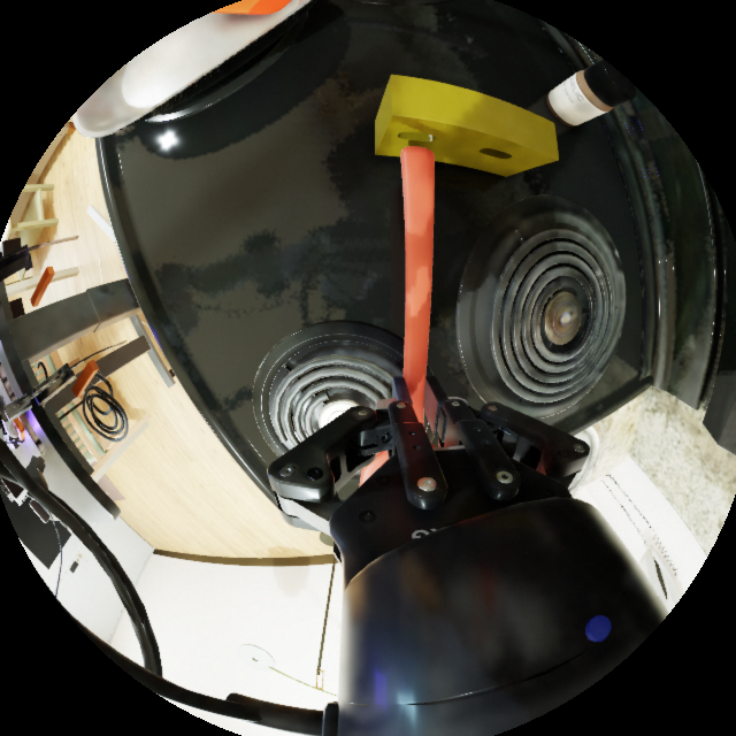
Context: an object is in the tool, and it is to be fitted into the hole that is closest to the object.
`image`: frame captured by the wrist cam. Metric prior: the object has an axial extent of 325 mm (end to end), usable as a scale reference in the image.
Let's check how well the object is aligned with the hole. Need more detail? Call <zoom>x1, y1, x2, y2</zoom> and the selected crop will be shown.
<zoom>320, 80, 510, 270</zoom>
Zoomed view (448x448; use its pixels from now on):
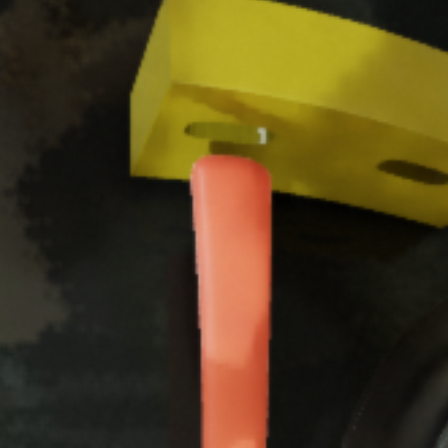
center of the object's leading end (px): (230,159)
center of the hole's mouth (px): (230,133)
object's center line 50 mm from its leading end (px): (234,337)
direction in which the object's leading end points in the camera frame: [0.00, -0.94, -0.34]
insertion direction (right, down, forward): [0.00, -0.92, -0.40]
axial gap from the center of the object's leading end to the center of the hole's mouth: 9.3 mm
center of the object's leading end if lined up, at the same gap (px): (231,162)
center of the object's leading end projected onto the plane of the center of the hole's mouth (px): (229,129)

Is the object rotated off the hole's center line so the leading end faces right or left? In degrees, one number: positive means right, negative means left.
-1

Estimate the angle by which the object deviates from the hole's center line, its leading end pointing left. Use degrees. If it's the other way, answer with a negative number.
1
